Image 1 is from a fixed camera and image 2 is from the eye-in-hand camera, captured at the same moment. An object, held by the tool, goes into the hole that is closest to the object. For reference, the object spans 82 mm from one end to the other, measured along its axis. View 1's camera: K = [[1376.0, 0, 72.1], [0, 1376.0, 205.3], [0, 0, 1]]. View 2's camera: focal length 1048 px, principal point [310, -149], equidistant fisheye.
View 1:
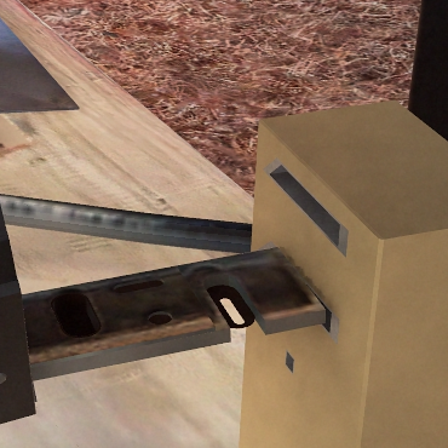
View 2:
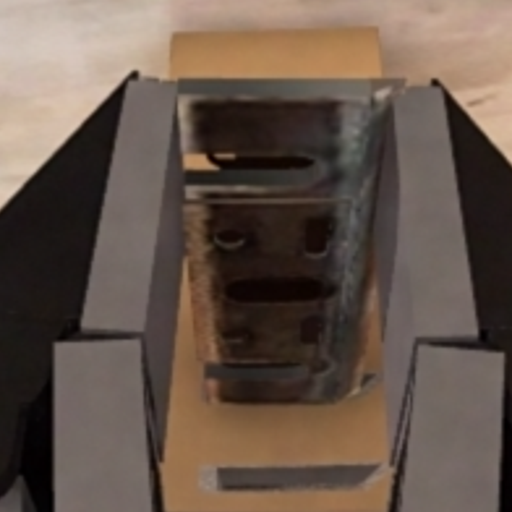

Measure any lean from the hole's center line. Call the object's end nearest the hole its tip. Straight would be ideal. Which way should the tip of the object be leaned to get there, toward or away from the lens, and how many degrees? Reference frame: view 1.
Away from the lens, 4.5°
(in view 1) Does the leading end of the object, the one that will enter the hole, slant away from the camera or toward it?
toward
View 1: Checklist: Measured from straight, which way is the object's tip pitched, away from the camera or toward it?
The tip is pitched 4.5° toward the camera.
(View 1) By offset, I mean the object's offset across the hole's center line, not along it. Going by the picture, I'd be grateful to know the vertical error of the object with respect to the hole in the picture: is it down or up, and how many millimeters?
Up, 0.9 mm
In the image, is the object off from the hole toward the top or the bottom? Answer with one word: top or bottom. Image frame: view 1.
top
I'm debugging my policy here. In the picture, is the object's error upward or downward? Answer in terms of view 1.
Upward
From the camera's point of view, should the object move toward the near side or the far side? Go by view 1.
Toward the far side.
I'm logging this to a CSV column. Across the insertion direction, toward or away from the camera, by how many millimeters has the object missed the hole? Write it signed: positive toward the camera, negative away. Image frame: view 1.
3.6
